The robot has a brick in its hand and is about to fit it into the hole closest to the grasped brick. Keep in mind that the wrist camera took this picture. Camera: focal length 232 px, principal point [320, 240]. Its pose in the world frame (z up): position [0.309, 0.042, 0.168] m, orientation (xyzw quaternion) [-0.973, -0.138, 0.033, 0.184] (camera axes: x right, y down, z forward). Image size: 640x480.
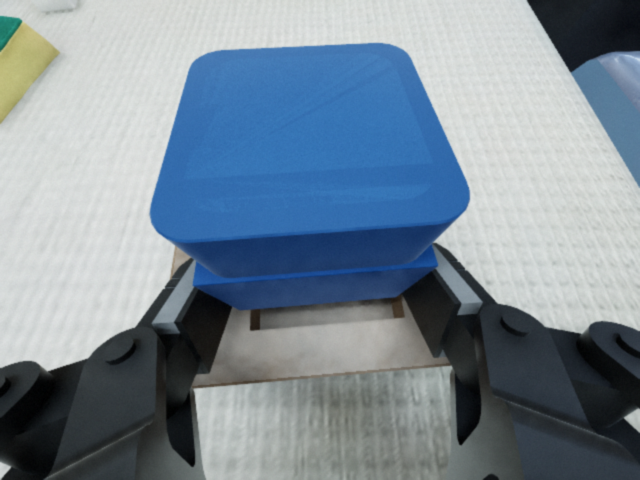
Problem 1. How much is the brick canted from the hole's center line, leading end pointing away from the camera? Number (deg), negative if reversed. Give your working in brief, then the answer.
Leading end at [313, 233]
50 mm back along its center line: [308, 145]
If it were straight, that would be at [305, 156]
The difference has a component of 11.5 px away from the camera
At about 3.06 px/mm, that's 11.5 / 3.06 = 3.8 mm
Its top leans asin(3.8 / 50) = 4° that way, so its leading end points towards the camera
Answer: -4
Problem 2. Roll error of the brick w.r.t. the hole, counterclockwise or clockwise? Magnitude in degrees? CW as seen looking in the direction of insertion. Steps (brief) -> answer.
Across its leading end, its midline runs from [243, 238] to [381, 228]
Matched to the hole, that would run from [243, 238] to [381, 228]
So it's rolled about 0°
Answer: 0 degrees
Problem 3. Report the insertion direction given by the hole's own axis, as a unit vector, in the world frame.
[0.00, 0.00, -1.00]
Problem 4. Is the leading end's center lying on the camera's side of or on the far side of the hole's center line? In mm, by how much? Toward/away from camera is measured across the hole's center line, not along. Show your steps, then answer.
Leading end at [313, 233], hole at [321, 250]
Gap along the axis ≈ 3.7 mm
Pushed straight in, it lands at [313, 236]
Its miss has a component of 14.4 px away from the camera
Scale that way ≈ 2.02 px/mm
Offset = 14.4 / 2.02 = 7.1 mm
Answer: 7.1 mm to the far side
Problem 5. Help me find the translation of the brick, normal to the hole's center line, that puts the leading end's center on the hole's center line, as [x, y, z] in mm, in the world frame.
[5.5, -5.6, 0.0]
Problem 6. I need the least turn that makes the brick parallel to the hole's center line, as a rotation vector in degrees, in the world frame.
[4, 1, 0]
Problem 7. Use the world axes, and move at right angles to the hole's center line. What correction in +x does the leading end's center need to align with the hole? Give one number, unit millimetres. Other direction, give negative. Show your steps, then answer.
Move right ≈ 3.3 mm, along [0.94, 0.34, 0.00]
Move away from the camera ≈ -7.1 mm, along [-0.34, 0.94, 0.00]
x: 3.3 × 0.94 + -7.1 × -0.34 = 5.5 mm
Answer: 5.5
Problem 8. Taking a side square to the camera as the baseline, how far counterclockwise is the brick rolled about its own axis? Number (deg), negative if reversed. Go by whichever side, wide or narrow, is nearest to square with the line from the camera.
1
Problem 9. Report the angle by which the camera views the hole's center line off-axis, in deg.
19
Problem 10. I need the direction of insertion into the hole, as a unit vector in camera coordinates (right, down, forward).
[0.01, 0.37, 0.93]
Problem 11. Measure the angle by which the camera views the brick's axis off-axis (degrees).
27
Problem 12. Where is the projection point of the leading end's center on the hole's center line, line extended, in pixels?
[321, 248]
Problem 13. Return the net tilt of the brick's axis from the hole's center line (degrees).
4
